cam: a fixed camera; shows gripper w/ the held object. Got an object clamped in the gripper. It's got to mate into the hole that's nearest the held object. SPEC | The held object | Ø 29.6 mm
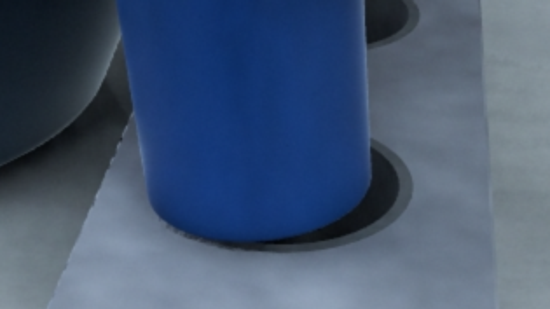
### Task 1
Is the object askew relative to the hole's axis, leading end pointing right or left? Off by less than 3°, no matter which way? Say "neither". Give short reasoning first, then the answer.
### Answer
Leading end at (259, 183)
20 mm back along its center line: (245, 42)
If it were straight, that would be at (259, 42)
The difference has a component of 13.9 px left
At about 8.13 px/mm, that's 13.9 / 8.13 = 1.7 mm
Its back end leans asin(1.7 / 20) = 5° that way, so its leading end points right
So: right
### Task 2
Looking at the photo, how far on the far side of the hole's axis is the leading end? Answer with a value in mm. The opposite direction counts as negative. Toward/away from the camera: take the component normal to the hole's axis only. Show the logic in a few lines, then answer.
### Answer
Leading end at (259, 183), hole at (281, 180)
Gap along the axis ≈ 1.3 mm
Pushed straight in, it lands at (259, 192)
Its miss has a component of 12.1 px towards the camera
Scale that way ≈ 3.79 px/mm
Offset = 12.1 / 3.79 = 3.2 mm
So: -3.2
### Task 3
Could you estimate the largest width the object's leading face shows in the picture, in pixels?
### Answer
224
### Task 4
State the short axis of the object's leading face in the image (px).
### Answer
111
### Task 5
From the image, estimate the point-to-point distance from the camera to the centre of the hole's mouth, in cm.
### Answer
17.2 cm
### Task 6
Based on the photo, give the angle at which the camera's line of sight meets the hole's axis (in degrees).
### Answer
60
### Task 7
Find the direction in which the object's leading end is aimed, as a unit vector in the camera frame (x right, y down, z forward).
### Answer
[0.05, 0.81, 0.58]
